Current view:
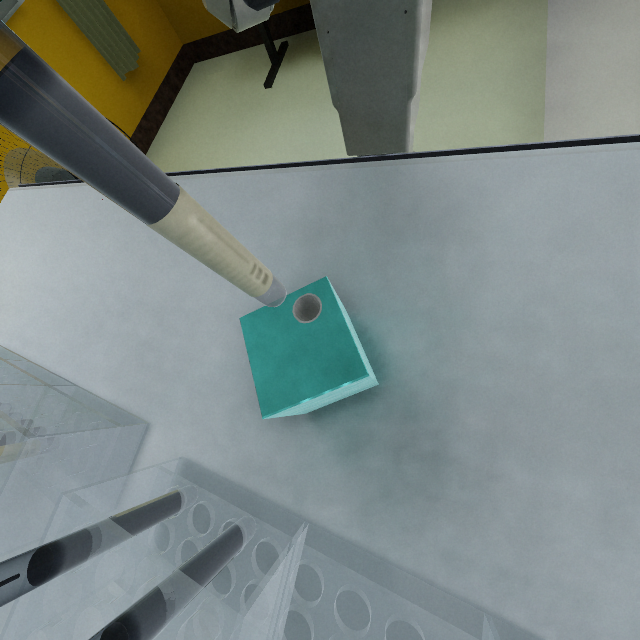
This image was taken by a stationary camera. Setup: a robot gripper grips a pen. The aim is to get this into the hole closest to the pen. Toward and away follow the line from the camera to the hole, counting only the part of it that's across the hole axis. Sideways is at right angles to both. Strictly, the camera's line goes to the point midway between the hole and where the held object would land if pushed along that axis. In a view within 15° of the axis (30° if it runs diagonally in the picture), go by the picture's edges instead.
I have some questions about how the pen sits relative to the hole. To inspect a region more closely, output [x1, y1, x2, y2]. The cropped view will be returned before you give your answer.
[160, 180, 350, 370]
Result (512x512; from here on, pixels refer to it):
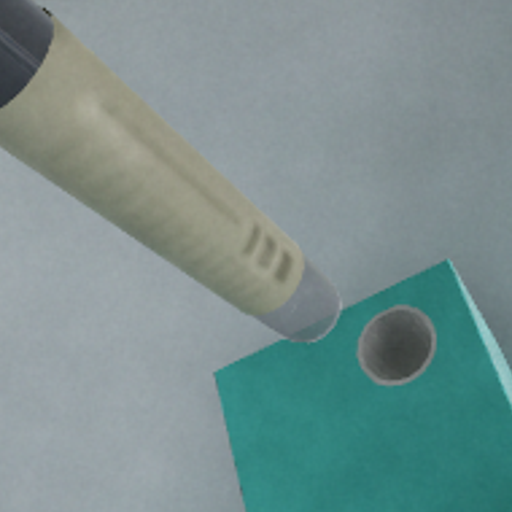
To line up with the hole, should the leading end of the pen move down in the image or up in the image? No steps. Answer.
up
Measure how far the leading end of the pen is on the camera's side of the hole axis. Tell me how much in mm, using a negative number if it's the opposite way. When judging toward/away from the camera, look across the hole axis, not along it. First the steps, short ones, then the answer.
Leading end at x=315, y=315, hole at x=395, y=344
Gap along the axis ≈ 11.9 mm
Pushed straight in, it lands at x=351, y=346
Its miss has a component of 30.2 px away from the camera
Scale that way ≈ 6.01 px/mm
Offset = 30.2 / 6.01 = 5.0 mm
Final answer: -5.0
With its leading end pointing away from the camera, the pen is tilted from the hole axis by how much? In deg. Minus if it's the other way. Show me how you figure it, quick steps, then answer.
If it were straight, the pen would be seen about 36° from end-on
It's seen about 41° from end-on
Its back end leans 41 - 36 = 5° away from the camera, so its leading end points towards the camera
Final answer: -5
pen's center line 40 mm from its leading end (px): x=43, y=96
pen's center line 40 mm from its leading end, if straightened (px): x=71, y=103
